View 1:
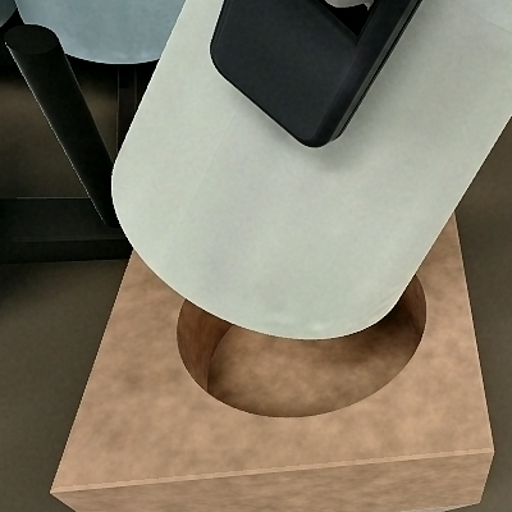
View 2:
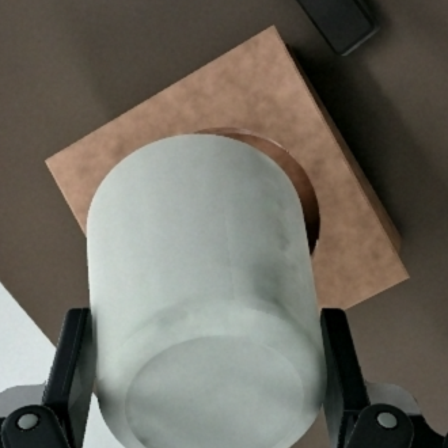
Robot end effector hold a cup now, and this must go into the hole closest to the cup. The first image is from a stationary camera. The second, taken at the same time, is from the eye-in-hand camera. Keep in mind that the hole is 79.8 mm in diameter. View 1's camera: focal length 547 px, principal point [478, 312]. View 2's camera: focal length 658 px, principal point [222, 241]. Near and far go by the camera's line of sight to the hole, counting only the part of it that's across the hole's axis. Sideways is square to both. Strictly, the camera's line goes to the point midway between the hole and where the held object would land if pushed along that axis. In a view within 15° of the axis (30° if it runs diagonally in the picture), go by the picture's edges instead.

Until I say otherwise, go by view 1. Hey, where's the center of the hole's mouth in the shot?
[307, 309]
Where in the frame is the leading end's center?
[280, 218]
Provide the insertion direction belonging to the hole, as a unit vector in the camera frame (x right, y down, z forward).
[-0.10, 0.62, 0.78]
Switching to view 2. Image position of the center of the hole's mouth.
[223, 223]
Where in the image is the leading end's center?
[196, 234]
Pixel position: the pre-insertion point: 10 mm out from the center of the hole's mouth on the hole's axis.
[220, 225]
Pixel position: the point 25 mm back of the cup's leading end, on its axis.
[200, 274]
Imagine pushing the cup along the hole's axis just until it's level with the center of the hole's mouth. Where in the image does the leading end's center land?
[215, 227]
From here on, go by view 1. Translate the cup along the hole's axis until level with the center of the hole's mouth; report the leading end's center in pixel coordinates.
[305, 318]
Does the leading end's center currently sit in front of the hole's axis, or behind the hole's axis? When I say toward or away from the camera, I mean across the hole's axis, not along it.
In front
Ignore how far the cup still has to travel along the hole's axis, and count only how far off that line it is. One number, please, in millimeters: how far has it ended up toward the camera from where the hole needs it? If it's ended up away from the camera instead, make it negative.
+4 mm
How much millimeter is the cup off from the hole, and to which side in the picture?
1 mm to the left
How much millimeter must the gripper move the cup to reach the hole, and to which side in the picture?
1 mm to the right
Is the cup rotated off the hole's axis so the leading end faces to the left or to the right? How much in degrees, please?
Left, 28°
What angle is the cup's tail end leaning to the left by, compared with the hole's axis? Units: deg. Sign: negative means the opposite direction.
-28
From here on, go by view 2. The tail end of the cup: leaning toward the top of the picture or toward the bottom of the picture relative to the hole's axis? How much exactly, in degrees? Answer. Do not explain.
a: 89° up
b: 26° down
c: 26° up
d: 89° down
b
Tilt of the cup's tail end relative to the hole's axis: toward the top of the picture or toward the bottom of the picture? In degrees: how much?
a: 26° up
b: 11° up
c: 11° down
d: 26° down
d
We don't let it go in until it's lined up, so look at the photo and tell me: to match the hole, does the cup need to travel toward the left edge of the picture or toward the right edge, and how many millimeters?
Toward the right edge, 3 mm
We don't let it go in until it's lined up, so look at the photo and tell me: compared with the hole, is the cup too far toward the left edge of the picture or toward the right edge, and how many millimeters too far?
Toward the left edge, 3 mm
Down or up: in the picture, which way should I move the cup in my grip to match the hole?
up
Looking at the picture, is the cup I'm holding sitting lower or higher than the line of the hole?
lower
